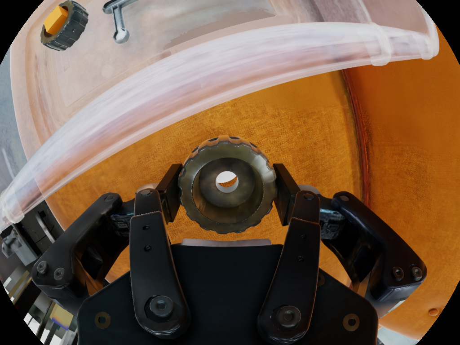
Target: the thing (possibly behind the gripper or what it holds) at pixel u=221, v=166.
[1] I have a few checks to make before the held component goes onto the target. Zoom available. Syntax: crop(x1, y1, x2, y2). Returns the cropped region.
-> crop(170, 100, 290, 220)
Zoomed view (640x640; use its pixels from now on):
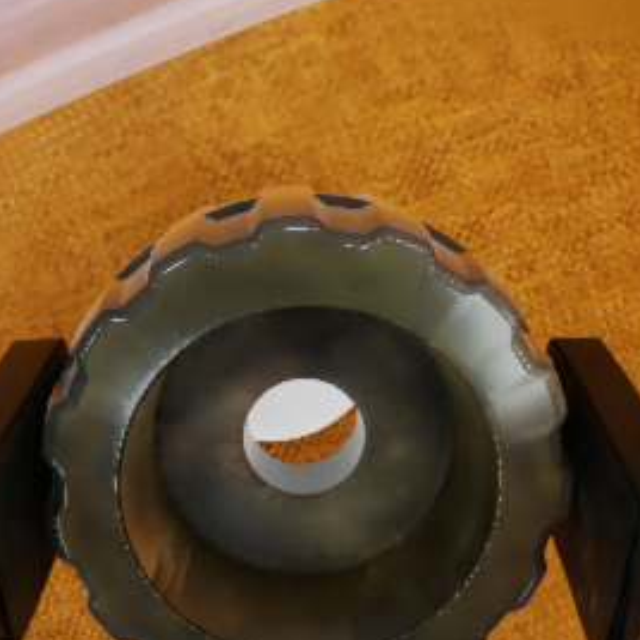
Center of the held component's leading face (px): (301, 410)
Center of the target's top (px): (273, 356)
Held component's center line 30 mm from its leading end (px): (309, 491)
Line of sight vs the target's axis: 16°
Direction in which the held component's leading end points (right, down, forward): [-0.05, -0.26, 0.96]
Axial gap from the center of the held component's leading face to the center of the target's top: 2.6 mm

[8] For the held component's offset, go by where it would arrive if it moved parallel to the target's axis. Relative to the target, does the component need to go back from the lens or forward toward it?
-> Forward toward the lens, 7.5 mm.

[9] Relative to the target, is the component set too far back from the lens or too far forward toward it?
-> Too far back from the lens, 7.5 mm.

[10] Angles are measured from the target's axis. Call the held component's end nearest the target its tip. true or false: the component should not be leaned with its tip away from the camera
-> true

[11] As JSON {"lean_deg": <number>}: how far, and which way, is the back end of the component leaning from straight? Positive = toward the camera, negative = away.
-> {"lean_deg": 3}
